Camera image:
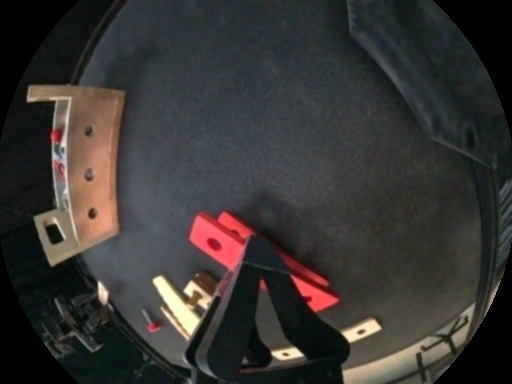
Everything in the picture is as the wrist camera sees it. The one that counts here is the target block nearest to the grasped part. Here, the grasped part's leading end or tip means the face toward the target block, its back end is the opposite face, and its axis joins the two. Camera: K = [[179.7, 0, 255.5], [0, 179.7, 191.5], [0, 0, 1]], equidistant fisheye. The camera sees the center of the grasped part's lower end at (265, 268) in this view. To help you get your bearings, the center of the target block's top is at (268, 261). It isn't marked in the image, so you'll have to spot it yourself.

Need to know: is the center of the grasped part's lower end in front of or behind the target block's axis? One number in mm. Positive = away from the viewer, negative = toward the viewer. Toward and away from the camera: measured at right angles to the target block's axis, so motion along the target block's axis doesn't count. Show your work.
Leading end at (265, 268), target block at (268, 261)
Gap along the axis ≈ 27.0 mm
Pushed straight on, it lands at (273, 248)
Its miss has a component of 13.9 px toward the viewer
Scale that way ≈ 0.99 px/mm
Offset = 13.9 / 0.99 = 14.0 mm
Final answer: -14.0
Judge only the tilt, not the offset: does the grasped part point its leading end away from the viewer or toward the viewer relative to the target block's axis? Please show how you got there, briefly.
If it were straight, the grasped part would be seen about 40° from end-on
It's seen about 53° from end-on
Its back end leans 53 - 40 = 13° away from the viewer, so its leading end points toward the viewer
Final answer: toward
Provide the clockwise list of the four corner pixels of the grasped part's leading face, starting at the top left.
(202, 207), (340, 293), (312, 307), (193, 235)
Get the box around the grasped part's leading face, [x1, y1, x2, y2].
[193, 207, 340, 307]
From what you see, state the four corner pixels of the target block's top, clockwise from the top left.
(223, 209), (330, 283), (308, 301), (209, 234)
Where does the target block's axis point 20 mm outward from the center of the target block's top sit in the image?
(262, 276)
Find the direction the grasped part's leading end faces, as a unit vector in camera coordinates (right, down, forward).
[0.34, -0.43, 0.83]
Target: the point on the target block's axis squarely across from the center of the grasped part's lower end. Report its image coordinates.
(259, 281)
